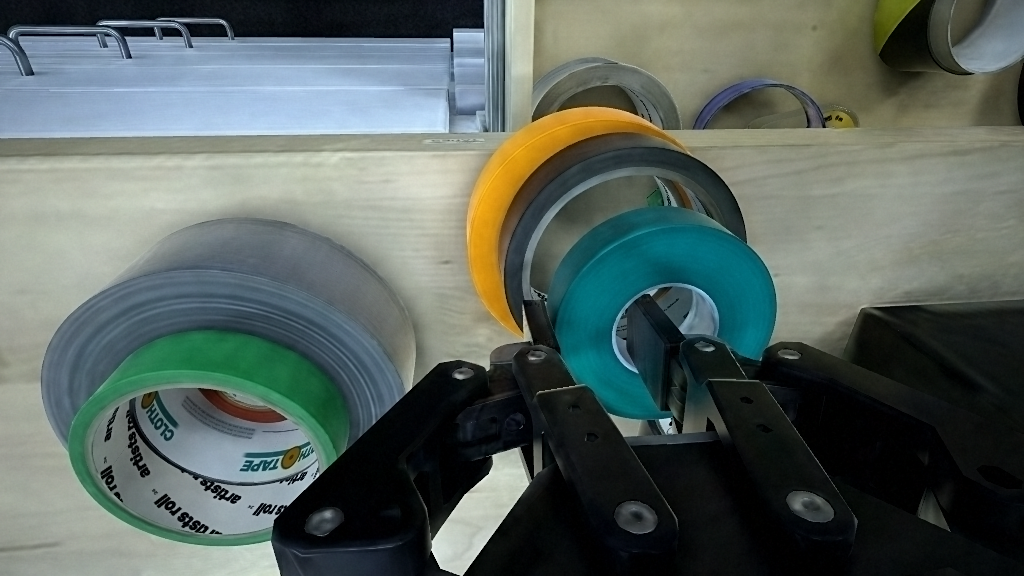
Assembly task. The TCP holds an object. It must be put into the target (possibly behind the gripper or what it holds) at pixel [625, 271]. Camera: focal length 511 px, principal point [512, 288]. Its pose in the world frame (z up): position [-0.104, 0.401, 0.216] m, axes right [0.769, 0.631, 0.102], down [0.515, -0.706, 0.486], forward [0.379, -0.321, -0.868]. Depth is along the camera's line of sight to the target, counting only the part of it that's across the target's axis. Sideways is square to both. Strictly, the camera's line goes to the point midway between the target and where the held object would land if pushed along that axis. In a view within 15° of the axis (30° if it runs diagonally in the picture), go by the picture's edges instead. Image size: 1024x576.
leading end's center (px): [647, 303]
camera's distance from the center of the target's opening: 20.0 cm
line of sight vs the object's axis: 32.7 degrees

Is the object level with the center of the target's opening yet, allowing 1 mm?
no
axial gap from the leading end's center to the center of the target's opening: 17 mm
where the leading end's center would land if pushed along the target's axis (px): [632, 280]

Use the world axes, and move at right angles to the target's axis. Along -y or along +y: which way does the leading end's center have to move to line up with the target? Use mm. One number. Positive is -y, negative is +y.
-1

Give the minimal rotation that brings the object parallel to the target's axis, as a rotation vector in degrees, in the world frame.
[1, 4, 0]

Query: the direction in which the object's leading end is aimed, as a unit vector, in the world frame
[0.07, -0.02, -1.00]

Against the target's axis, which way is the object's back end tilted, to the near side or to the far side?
near side

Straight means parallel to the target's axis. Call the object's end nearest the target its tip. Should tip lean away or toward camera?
toward

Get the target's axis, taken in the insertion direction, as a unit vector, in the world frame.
[0.00, 0.00, -1.00]

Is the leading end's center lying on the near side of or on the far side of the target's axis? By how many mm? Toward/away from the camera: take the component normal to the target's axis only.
5 mm to the far side

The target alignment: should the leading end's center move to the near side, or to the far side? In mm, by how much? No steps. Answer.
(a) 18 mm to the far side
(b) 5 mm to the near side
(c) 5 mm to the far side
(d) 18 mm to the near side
b
